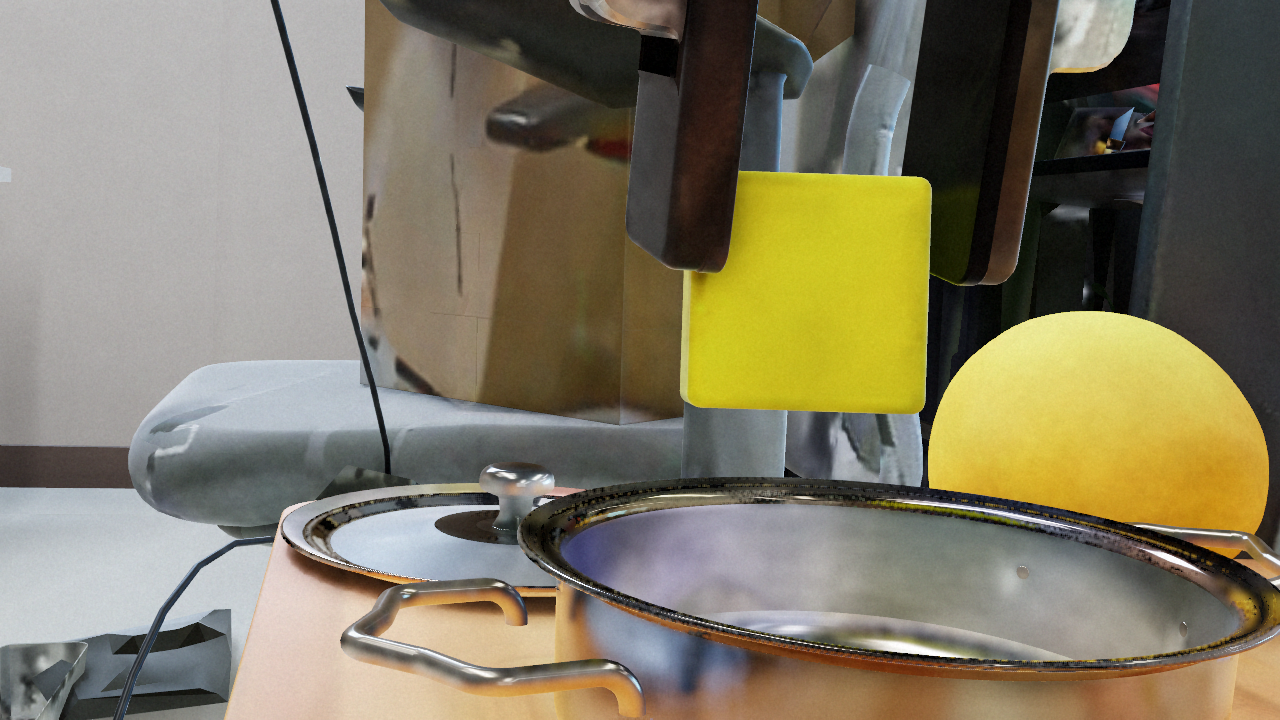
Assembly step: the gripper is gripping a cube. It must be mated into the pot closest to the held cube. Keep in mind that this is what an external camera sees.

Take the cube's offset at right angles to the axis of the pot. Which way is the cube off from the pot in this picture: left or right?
left

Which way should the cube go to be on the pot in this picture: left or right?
right

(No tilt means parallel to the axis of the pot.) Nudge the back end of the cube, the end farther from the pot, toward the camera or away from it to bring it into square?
Toward the camera

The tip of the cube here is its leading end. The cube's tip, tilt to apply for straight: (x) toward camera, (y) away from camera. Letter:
y

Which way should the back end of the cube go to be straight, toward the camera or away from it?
Toward the camera, by 5°.

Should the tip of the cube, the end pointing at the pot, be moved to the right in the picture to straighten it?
No

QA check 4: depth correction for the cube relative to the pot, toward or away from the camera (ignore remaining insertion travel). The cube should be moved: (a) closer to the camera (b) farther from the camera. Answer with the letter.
b

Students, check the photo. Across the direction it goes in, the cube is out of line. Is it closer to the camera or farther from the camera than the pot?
Closer

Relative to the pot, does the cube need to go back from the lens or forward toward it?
Back from the lens, 7.1 mm.
